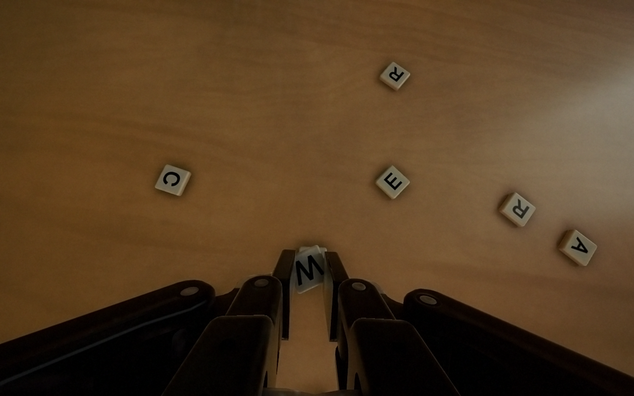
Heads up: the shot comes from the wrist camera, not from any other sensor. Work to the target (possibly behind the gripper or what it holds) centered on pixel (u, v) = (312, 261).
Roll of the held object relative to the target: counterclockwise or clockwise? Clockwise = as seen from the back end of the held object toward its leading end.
counterclockwise
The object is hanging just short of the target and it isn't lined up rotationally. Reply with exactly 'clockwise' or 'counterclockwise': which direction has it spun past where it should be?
counterclockwise
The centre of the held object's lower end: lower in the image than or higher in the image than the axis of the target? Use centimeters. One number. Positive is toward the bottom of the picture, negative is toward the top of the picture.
0.04
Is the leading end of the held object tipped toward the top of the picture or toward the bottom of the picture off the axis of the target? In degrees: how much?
Can't tell exactly from this view: probably between 12.0 degrees up and 24.0 degrees down. I'd look again from closer, or from another side.
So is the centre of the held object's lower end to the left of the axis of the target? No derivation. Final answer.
yes
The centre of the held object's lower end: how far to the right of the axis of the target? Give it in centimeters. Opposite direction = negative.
-0.25
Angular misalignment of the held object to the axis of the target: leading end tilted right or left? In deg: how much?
Can't tell exactly from this view: probably between 31.0 degrees left and 7.0 degrees right. I'd look again from closer, or from another side.
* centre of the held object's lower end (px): (308, 268)
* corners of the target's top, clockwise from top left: (299, 246), (327, 247), (326, 276), (297, 275)
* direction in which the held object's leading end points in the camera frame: [-0.05, 0.21, 0.98]
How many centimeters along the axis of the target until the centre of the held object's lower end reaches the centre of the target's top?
Can't tell exactly when looking along the axis: probably 2.20 to 3.70 cm. A look from the side would settle it.
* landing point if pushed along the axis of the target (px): (308, 262)
